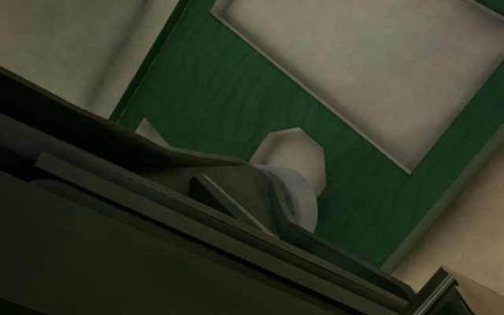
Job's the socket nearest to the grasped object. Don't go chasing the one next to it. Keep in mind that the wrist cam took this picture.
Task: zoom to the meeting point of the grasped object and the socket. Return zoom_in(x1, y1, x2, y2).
zoom_in(214, 25, 504, 315)
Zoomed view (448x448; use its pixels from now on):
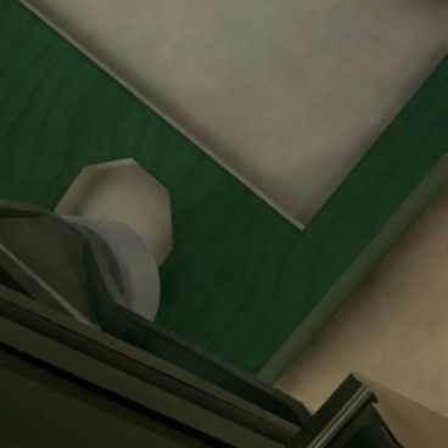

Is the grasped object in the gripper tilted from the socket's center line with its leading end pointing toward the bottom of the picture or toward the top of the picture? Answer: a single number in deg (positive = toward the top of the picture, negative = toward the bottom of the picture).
5

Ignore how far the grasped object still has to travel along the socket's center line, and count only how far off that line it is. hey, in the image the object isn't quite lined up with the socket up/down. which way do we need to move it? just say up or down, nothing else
up

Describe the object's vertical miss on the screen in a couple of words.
Too far down

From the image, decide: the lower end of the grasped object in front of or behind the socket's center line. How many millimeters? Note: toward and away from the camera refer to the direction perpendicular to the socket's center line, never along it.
in front, 11.3 mm

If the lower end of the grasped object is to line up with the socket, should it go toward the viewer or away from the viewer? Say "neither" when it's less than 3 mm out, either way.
away

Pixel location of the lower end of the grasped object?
(100, 286)

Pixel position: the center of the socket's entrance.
(108, 227)

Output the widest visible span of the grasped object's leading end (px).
139 px

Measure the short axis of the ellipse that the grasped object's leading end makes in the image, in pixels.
118 px

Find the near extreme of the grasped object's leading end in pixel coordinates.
(162, 296)

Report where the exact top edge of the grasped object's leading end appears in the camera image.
(106, 217)

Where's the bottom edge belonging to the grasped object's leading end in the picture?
(94, 355)

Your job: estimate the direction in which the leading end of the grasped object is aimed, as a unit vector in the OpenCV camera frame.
[0.55, 0.04, 0.83]

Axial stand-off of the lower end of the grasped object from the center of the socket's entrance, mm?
18.5 mm

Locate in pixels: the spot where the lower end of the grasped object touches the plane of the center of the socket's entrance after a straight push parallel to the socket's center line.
(147, 289)
